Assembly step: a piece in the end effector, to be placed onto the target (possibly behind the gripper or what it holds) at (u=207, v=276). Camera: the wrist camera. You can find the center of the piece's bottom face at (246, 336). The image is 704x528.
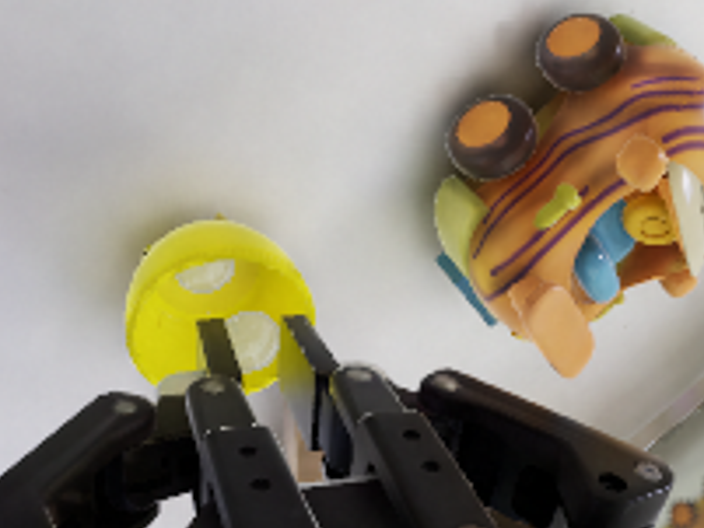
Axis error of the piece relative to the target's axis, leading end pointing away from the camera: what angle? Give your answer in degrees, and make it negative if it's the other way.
+3

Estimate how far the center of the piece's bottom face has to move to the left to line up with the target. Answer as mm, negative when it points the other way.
+6.2

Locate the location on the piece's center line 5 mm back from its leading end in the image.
(249, 347)

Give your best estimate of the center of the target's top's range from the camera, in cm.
20.3 cm

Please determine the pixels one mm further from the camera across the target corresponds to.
2.5

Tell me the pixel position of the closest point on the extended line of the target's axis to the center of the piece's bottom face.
(225, 344)

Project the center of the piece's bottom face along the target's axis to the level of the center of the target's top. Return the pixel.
(225, 269)
